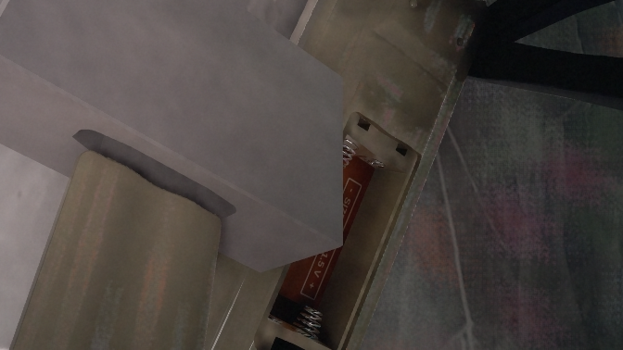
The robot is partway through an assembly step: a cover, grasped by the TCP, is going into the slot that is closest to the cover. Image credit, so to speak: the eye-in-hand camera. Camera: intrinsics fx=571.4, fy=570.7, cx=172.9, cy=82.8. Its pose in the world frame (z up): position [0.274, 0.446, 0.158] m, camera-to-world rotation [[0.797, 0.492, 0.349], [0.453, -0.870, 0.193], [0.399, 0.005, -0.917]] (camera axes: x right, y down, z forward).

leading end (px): (156, 179)
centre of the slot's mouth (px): (158, 175)
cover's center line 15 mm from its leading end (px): (132, 278)
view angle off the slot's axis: 60°
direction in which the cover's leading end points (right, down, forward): [0.18, -0.75, 0.64]
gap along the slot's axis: 0.0005 m
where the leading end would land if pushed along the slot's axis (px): (156, 176)
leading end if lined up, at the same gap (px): (158, 178)
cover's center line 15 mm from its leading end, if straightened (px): (132, 278)
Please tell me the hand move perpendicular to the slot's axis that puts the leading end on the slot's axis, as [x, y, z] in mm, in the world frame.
[0.1, 0.2, 0.3]
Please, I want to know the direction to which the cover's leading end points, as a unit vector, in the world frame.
[0.00, 0.85, -0.52]
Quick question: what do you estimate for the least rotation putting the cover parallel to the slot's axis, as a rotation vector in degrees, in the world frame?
[1, 0, 0]
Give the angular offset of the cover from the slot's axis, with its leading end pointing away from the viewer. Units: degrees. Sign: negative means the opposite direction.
1
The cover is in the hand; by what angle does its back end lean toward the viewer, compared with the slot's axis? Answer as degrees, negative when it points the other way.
1
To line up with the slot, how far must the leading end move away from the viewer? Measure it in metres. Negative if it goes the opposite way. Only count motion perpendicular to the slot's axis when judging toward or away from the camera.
-0.0003
